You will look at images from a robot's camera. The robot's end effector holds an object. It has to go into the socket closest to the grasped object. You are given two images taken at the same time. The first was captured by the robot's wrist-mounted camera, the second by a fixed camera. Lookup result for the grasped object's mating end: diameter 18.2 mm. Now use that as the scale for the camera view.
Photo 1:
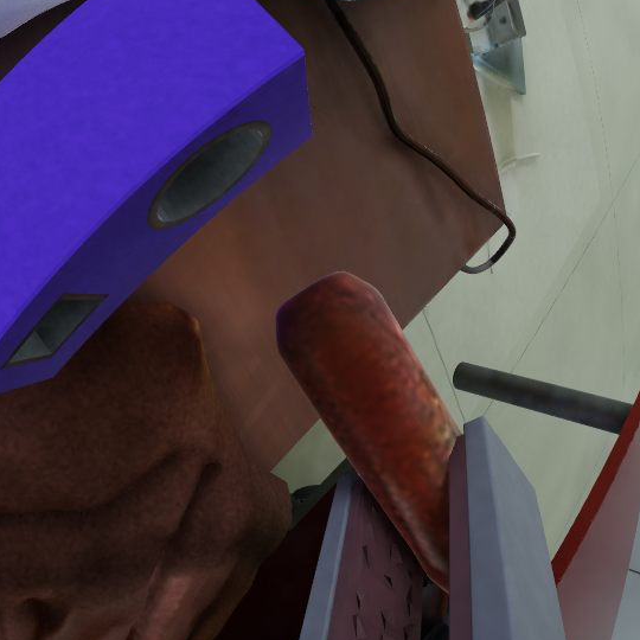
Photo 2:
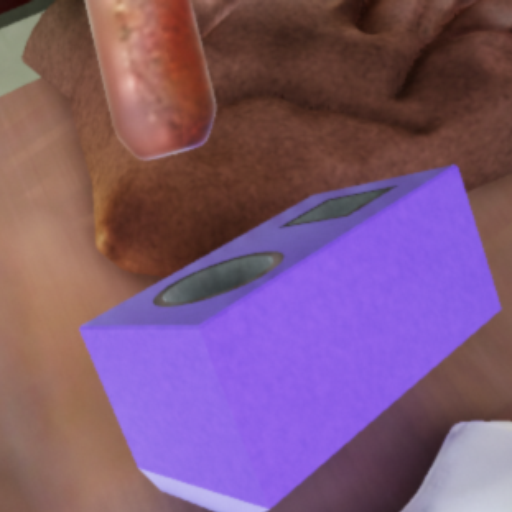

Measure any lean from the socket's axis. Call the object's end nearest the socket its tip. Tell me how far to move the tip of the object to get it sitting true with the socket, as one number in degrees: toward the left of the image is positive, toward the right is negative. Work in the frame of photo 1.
9°
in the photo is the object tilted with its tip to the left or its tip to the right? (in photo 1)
right
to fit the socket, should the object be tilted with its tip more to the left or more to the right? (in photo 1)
left
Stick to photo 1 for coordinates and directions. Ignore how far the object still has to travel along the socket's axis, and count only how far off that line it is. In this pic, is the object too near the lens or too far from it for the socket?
Too near
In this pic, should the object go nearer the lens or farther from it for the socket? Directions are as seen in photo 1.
Farther
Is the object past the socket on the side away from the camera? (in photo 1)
No
